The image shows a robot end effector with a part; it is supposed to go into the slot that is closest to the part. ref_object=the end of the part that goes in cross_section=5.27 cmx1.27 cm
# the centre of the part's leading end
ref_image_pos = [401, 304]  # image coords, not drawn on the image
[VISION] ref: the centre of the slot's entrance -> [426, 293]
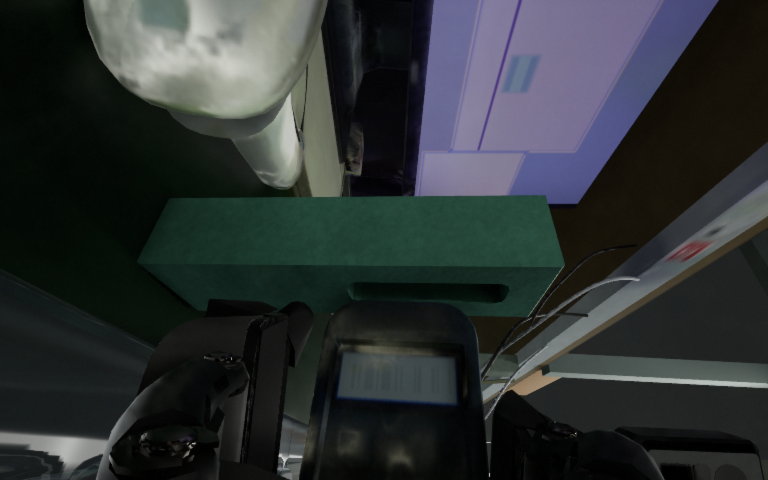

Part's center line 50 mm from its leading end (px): [393, 462]
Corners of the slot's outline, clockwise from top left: [344, 282], [512, 284], [502, 304], [351, 301]
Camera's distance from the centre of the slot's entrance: 12.6 cm
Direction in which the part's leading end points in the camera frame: [0.07, -0.81, 0.58]
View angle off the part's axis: 65°
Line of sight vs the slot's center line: 64°

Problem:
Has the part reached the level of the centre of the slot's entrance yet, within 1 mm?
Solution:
Yes
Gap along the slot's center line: 0.001 m
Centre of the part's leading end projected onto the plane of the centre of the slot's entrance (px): [401, 302]

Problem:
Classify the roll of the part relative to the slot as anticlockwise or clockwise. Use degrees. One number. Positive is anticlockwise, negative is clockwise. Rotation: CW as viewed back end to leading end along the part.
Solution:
1

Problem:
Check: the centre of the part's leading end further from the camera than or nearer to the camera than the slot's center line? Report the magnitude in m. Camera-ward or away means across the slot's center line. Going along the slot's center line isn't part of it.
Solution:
Further, 0.008 m

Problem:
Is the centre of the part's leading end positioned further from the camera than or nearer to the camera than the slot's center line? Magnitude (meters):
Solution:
Further, 0.008 m

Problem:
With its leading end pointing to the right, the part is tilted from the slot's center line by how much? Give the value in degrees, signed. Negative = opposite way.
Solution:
1

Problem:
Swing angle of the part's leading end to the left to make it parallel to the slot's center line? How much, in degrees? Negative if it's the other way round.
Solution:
1

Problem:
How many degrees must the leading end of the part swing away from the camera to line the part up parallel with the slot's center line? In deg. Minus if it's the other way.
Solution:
-1
